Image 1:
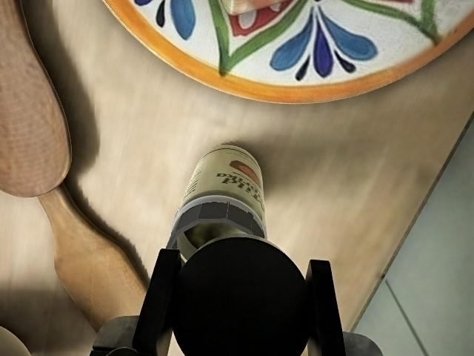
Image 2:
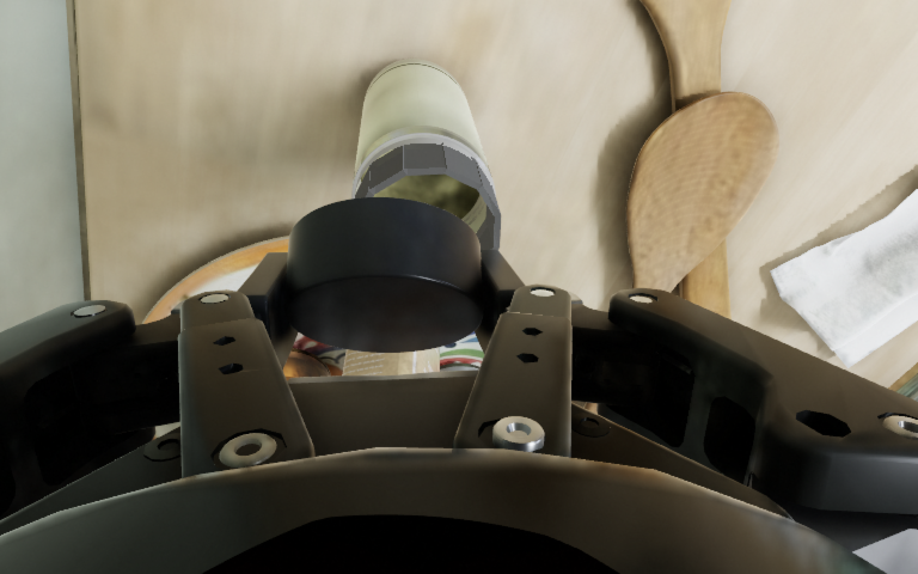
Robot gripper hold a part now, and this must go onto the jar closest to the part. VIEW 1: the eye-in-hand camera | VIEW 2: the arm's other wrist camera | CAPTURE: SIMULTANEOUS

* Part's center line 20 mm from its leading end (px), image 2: (386, 321)
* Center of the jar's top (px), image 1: (214, 263)
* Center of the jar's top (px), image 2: (428, 236)
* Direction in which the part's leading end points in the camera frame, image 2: [-0.05, -0.90, 0.43]
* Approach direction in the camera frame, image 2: [-0.10, -0.60, 0.79]
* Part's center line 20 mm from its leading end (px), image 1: (241, 310)
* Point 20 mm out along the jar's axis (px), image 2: (432, 276)
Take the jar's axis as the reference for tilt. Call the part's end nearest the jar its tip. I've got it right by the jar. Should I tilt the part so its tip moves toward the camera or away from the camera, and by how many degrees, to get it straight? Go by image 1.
Tip toward the camera, 27°
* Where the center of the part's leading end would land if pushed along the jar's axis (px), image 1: (241, 274)
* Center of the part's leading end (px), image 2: (387, 251)
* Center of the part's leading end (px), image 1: (241, 297)
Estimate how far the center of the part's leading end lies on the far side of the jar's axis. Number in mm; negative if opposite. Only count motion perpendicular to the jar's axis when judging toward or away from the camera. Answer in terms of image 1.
3.9
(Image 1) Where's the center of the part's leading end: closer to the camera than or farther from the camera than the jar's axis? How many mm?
Farther, 3.9 mm
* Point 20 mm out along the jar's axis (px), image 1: (209, 294)
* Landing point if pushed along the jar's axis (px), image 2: (387, 222)
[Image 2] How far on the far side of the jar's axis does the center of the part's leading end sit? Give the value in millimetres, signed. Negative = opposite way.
-5.1
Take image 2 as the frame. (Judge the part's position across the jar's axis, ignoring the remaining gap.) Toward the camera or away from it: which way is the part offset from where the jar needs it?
Toward
